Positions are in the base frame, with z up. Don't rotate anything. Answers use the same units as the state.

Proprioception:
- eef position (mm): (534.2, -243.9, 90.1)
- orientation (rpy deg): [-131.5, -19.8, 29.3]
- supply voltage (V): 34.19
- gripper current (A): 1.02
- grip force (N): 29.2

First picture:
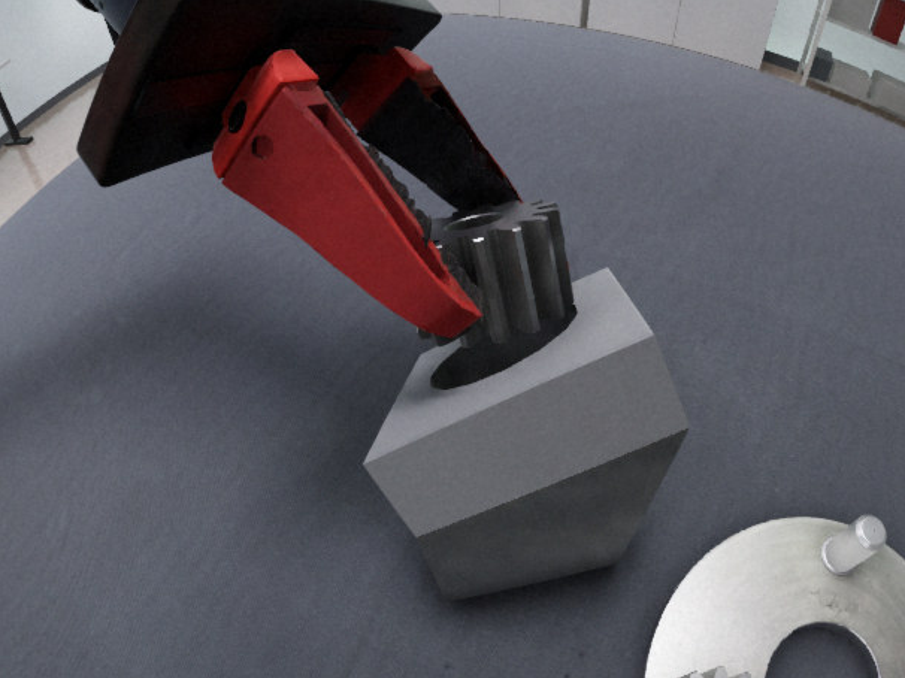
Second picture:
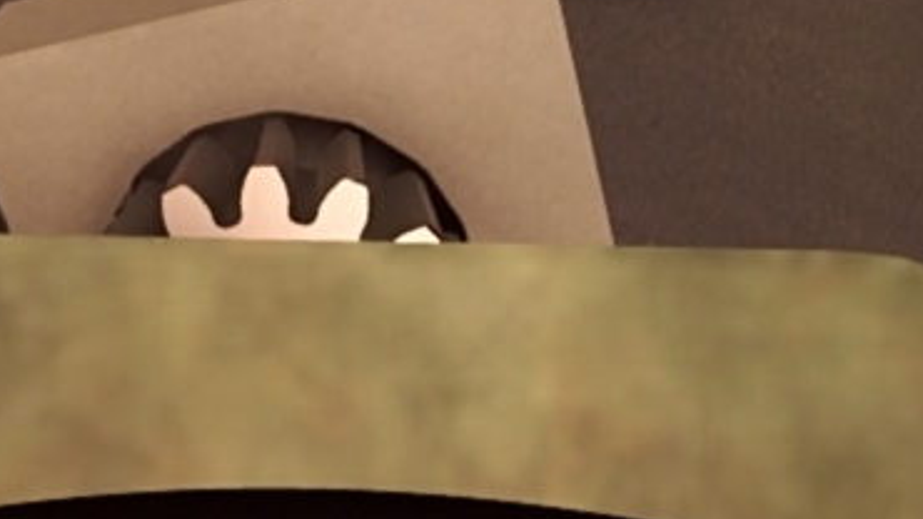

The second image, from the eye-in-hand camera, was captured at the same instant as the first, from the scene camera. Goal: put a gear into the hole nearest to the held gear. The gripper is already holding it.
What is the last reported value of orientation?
[-131.5, -19.8, 29.3]
